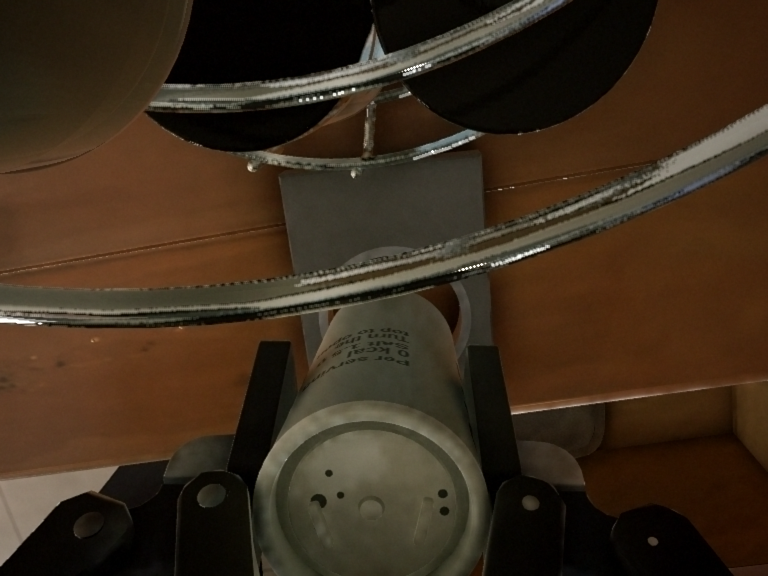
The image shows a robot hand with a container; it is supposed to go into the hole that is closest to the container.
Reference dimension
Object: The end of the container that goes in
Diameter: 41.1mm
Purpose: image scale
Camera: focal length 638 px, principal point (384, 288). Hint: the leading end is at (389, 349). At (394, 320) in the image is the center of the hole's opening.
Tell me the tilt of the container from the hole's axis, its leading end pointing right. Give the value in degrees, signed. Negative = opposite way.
0

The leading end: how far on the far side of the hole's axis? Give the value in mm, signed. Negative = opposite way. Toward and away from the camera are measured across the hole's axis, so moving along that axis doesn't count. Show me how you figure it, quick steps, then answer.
Leading end at (389, 349), hole at (394, 320)
Gap along the axis ≈ 13.5 mm
Pushed straight in, it lands at (391, 333)
Its miss has a component of 13.8 px to the far side
Scale that way ≈ 2.76 px/mm
Offset = 13.8 / 2.76 = 5.0 mm
Answer: 5.0

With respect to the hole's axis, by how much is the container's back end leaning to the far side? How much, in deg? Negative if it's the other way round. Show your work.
Leading end at (389, 349)
50 mm back along its center line: (383, 412)
If it were straight, that would be at (379, 430)
The difference has a component of 17.5 px to the near side
At about 3.64 px/mm, that's 17.5 / 3.64 = 4.8 mm
Its back end leans asin(4.8 / 50) = 6° that way, so its leading end points to the far side
Answer: -6
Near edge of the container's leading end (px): (396, 287)
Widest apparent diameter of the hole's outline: 134 px
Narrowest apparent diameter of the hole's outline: 124 px
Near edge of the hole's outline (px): (401, 255)
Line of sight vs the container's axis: 18°
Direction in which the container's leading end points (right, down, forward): [0.04, -0.21, 0.98]
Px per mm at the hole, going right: 3.0
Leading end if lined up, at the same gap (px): (392, 335)
